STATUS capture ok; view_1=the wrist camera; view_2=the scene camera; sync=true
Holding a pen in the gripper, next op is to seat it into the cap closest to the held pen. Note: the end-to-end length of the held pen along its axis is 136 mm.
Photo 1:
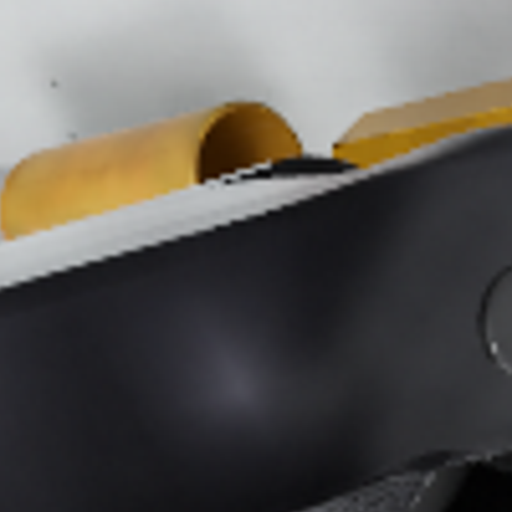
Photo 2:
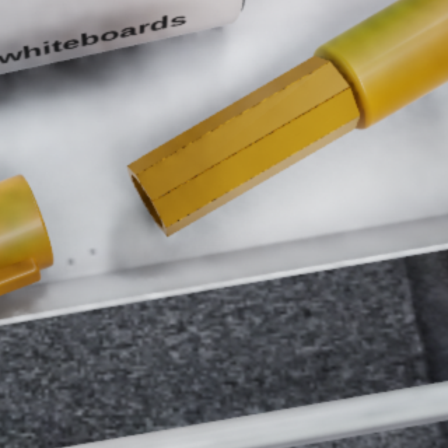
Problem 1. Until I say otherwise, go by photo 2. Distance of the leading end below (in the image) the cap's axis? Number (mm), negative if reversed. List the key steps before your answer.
Leading end at [147, 201], cap at [37, 219]
Gap along the axis ≈ 18.3 mm
Pushed straight in, it lands at [44, 238]
Its miss has a component of 19.7 px down in the image
Scale that way ≈ 6.03 px/mm
Offset = 19.7 / 6.03 = 3.3 mm
=> 3.3

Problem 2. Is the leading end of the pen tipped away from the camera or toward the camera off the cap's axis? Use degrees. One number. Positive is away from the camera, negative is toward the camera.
8
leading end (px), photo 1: [386, 177]
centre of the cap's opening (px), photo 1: [252, 175]
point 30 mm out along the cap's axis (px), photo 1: [447, 139]
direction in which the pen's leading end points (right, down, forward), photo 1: [-0.56, 0.06, 0.82]
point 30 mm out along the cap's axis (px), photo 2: [203, 160]
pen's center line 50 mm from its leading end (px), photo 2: [412, 47]
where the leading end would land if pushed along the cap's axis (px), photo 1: [272, 196]

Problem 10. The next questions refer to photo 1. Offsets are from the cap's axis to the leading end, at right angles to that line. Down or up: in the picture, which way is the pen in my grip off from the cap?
down

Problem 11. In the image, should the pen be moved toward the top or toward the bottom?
Top
